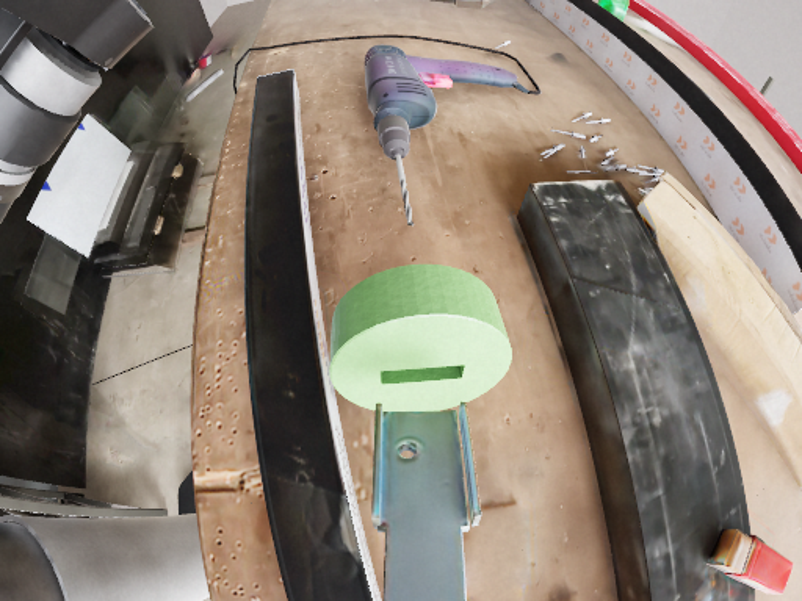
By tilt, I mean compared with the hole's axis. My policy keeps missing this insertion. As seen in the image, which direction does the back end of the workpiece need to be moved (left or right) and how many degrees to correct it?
Right, 3 degrees
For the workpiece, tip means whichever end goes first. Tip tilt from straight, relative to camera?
14° away from the camera.
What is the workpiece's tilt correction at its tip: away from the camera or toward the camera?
The tip needs 14° toward the camera.
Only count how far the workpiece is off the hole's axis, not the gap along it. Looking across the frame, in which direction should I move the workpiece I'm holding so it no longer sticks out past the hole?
To the right.
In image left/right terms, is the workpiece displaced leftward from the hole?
Yes
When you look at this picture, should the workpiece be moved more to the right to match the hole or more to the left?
right
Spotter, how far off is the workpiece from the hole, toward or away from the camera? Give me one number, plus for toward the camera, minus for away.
+11.8 mm
